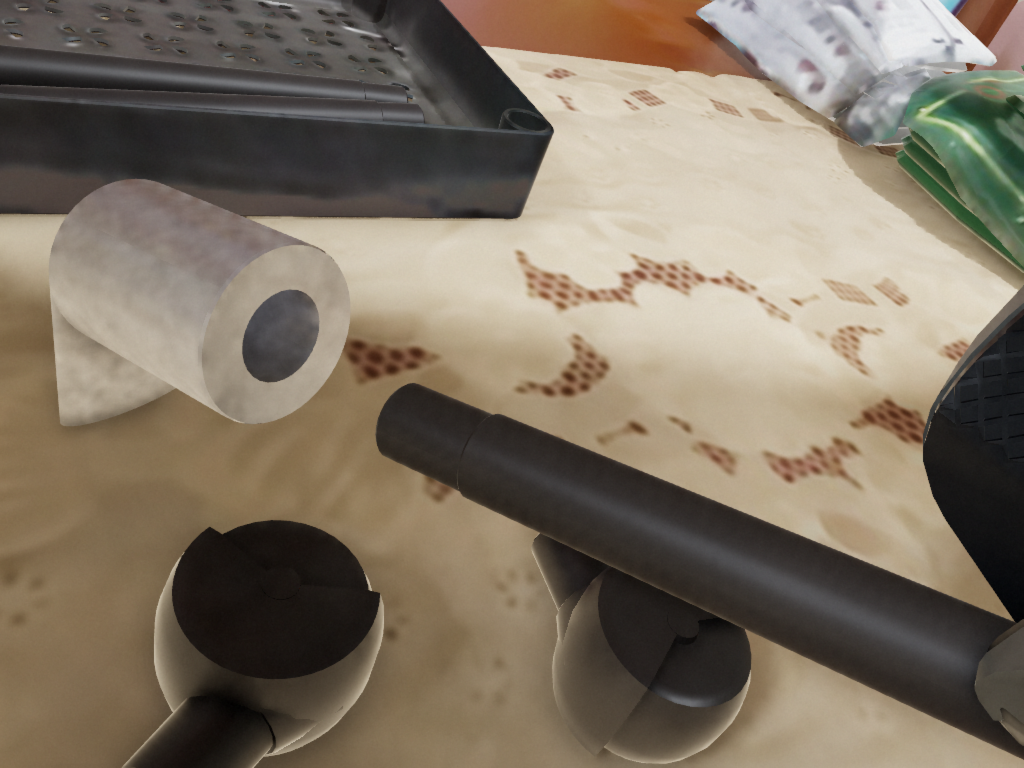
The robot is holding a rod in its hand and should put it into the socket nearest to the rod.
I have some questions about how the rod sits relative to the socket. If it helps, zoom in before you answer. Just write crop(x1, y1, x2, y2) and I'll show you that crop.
crop(140, 110, 730, 700)
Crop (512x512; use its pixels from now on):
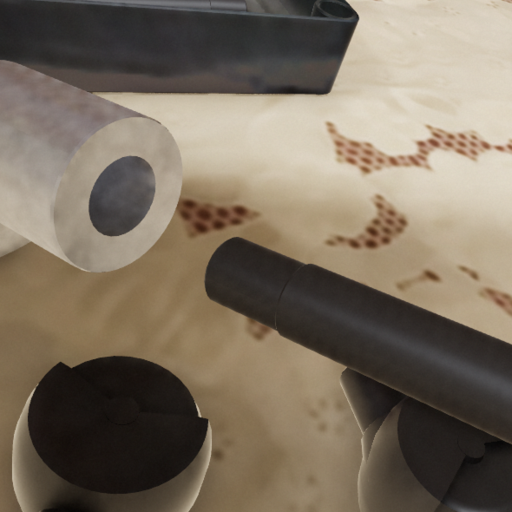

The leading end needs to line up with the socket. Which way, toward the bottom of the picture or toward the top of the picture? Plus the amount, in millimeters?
up, 3.5 mm

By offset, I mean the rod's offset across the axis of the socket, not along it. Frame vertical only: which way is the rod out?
Toward the bottom

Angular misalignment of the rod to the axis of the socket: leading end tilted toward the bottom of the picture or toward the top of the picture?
down

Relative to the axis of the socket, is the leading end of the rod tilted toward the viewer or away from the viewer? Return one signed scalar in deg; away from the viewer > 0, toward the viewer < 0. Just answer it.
-1

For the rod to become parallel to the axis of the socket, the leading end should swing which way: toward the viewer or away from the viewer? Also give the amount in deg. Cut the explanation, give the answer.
away, 1°

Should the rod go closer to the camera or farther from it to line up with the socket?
Closer

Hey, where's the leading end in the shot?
(225, 268)

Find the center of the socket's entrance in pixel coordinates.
(123, 196)

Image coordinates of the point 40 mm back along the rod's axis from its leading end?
(418, 352)

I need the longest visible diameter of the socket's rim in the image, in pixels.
85 px

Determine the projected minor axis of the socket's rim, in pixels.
60 px

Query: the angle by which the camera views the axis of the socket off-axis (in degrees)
47°

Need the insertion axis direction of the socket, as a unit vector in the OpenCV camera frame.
[-0.81, -0.36, 0.47]

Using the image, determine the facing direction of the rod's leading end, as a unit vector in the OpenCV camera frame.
[-0.84, -0.32, 0.45]

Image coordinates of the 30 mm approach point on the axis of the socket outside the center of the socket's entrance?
(239, 253)

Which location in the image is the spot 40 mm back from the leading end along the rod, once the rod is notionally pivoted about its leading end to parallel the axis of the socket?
(412, 363)

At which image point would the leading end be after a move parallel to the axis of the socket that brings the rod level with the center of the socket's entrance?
(131, 220)
